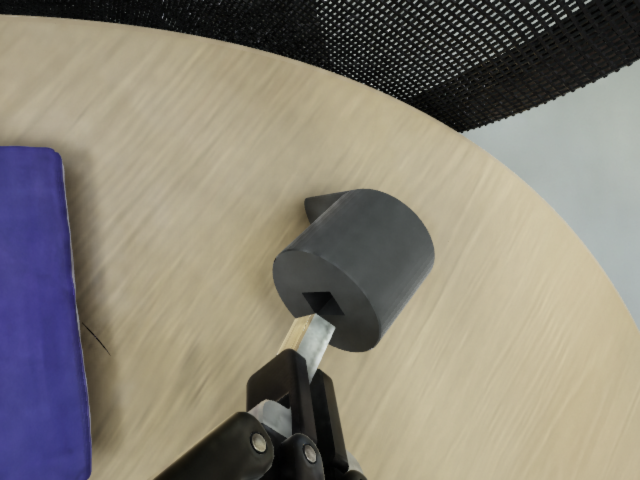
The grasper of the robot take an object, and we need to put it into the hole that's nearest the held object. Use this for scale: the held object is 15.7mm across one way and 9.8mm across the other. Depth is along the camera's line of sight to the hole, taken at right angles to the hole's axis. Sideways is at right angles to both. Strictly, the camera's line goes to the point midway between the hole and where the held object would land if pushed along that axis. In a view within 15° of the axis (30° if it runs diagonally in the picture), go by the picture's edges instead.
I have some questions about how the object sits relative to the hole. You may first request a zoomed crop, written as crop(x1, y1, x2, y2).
crop(240, 250, 360, 370)
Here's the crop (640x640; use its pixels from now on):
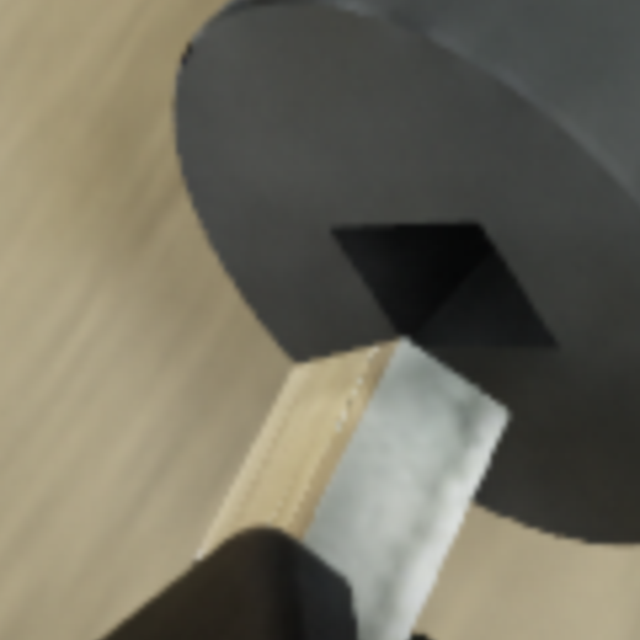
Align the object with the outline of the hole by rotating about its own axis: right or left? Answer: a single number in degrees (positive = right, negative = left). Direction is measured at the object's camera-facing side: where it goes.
12
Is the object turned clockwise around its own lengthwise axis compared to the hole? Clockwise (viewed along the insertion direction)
No
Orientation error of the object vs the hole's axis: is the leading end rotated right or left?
Left
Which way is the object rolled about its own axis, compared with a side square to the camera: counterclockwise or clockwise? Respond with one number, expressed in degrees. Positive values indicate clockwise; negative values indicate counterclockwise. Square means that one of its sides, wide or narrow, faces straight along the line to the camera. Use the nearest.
24
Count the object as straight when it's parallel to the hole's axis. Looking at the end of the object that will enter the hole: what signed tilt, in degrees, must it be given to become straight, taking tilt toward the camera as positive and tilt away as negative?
-6°
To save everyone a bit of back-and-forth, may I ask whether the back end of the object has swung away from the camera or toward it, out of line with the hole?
Away
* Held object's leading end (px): [401, 384]
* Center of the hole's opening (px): [441, 286]
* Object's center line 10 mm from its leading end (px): [342, 507]
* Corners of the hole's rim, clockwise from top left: [327, 227], [482, 221], [560, 349], [403, 346]
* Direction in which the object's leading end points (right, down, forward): [0.40, -0.76, 0.51]
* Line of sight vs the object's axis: 68°
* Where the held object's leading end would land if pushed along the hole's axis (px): [467, 309]
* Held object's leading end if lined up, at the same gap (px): [374, 361]
